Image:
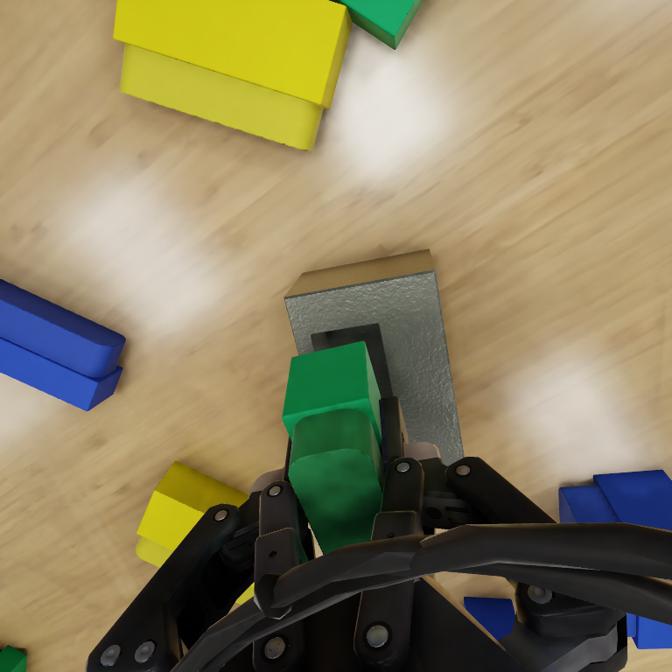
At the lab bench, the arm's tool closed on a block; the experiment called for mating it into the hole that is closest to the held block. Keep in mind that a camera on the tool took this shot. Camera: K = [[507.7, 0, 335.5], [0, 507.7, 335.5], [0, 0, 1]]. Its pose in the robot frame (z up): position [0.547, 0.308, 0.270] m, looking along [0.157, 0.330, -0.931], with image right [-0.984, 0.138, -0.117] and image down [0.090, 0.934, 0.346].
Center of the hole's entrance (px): x=357, y=390
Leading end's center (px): x=347, y=408
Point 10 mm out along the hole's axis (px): x=356, y=400
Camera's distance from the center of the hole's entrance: 24.7 cm
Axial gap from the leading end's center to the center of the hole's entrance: 24.4 mm
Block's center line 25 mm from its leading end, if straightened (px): x=340, y=438
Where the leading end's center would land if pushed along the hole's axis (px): x=352, y=383
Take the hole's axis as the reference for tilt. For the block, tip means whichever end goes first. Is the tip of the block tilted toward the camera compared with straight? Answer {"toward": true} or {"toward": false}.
{"toward": true}
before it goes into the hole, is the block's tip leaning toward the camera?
yes
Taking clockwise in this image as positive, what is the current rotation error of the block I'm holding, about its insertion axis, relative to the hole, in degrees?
-2.6°
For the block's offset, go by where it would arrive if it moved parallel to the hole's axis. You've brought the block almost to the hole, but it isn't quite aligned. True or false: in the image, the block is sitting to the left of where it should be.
True
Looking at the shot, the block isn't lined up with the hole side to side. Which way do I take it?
Right
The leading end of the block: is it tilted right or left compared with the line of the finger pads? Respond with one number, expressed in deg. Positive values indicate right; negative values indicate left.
0.2
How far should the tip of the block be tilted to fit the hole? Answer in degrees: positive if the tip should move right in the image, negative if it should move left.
+7.4°
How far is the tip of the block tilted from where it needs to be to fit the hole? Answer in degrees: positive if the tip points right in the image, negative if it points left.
-7.4°
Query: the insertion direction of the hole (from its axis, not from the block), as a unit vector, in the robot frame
[0.00, 0.00, -1.00]
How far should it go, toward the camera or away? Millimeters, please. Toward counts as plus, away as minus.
-3.0 mm
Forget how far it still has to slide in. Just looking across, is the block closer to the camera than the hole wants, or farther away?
closer
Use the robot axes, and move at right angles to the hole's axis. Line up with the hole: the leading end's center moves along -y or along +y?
+y
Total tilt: 11.8°
